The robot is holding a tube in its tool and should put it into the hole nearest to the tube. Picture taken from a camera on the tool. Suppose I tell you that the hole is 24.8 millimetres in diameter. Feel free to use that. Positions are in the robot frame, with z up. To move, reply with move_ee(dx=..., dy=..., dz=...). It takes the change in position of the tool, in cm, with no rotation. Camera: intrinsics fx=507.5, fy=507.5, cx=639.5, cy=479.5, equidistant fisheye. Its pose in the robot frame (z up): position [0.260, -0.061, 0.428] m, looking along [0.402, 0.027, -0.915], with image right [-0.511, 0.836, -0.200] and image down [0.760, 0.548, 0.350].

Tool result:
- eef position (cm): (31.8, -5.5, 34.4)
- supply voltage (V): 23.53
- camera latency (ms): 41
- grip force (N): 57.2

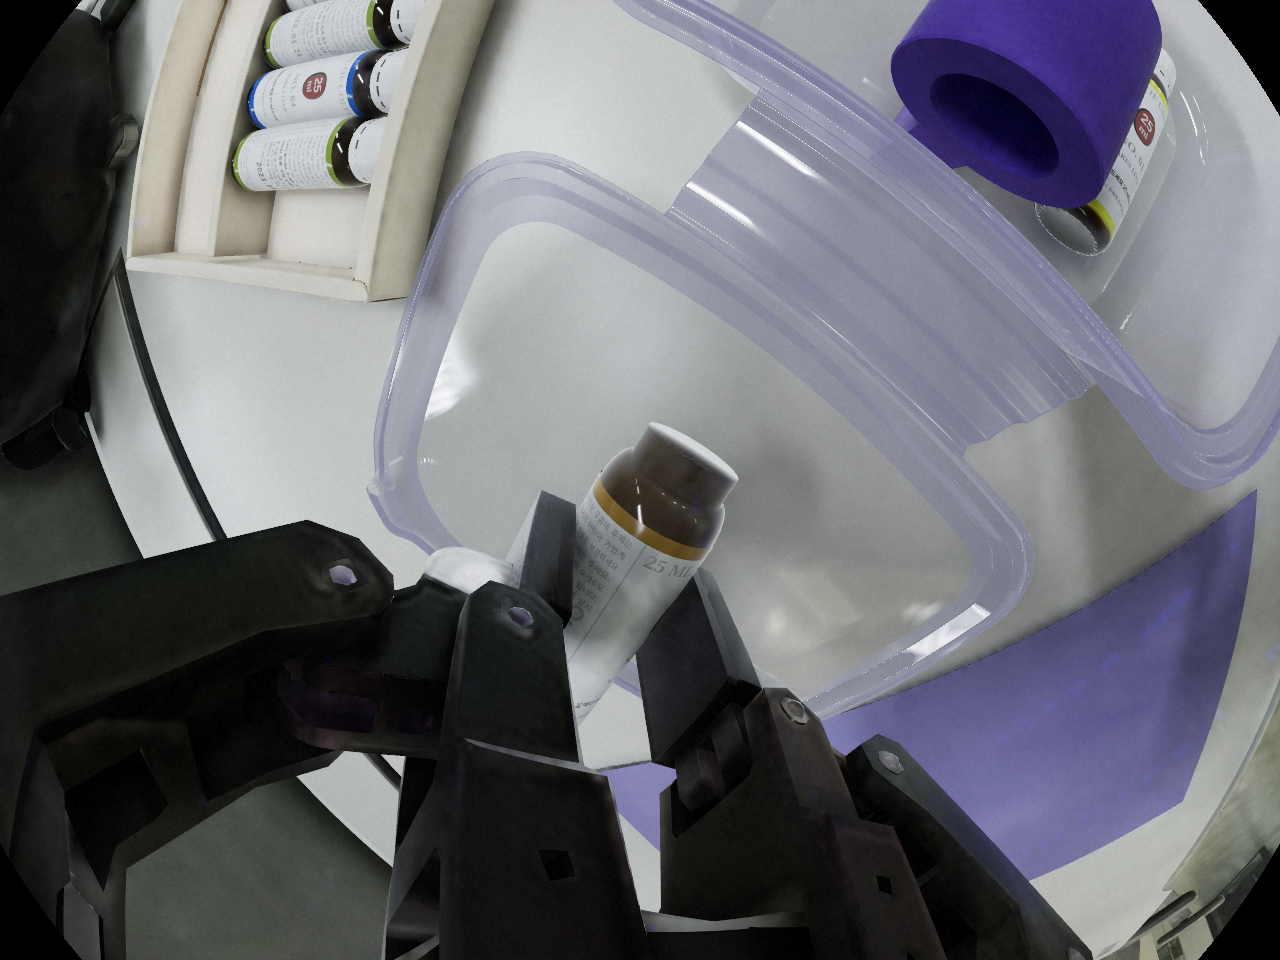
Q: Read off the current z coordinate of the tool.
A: 34.4 cm
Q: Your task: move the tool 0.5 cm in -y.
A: move_ee(dx=0.0, dy=-0.5, dz=0.0)
